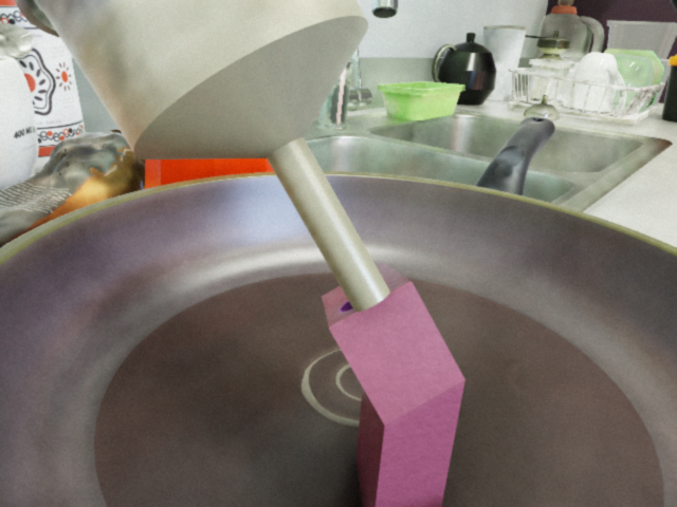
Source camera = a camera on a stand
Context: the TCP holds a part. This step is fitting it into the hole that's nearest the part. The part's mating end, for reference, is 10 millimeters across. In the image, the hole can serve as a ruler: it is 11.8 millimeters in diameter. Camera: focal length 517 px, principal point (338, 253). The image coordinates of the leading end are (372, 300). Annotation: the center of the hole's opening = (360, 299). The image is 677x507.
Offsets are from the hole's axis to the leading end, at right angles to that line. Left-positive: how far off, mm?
-2.5 mm
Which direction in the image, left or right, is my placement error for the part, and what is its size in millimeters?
Right, 2.5 mm
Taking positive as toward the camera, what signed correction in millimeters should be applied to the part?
-10.6 mm
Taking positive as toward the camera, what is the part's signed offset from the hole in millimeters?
+10.6 mm
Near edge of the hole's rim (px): (362, 304)
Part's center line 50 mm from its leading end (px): (268, 119)
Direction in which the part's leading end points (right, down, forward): [0.49, 0.86, 0.12]
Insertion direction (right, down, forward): [0.48, 0.87, 0.13]
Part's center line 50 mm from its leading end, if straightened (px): (270, 118)
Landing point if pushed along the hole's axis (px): (373, 303)
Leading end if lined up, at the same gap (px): (359, 297)
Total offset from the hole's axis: 10.9 mm
